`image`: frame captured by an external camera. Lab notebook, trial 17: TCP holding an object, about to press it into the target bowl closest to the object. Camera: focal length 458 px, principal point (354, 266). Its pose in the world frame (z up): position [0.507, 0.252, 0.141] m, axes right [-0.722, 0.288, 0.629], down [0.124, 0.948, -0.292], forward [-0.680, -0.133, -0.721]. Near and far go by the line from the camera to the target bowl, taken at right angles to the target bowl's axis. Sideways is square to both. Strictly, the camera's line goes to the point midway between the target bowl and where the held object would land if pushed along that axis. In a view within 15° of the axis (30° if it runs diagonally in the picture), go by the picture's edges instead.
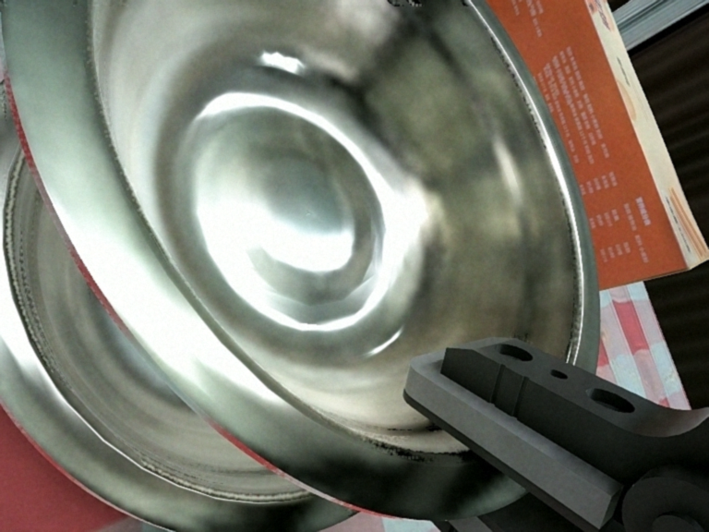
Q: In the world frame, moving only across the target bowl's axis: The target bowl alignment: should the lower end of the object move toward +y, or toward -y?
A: +y
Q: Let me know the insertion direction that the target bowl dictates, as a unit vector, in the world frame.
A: [0.00, 0.00, -1.00]
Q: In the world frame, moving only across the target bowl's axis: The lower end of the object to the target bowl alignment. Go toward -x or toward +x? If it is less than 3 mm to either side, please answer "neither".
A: +x
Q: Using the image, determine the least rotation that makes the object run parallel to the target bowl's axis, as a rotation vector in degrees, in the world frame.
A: [0, 0, 0]
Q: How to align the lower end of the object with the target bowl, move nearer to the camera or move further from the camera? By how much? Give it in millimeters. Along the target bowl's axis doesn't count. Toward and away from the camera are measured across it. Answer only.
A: Nearer, 6.6 mm
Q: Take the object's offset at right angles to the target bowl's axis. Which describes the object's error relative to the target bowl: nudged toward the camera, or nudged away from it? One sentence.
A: It's nudged away from the camera.
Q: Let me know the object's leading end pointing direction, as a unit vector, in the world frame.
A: [0.01, 0.00, -1.00]
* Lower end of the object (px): (305, 215)
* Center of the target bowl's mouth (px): (296, 246)
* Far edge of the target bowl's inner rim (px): (408, 171)
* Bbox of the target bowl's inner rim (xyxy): [10, 36, 448, 501]
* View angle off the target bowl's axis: 39°
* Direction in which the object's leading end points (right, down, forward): [-0.63, 0.29, 0.72]
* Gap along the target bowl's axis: 2.2 mm
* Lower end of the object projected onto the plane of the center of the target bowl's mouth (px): (300, 218)
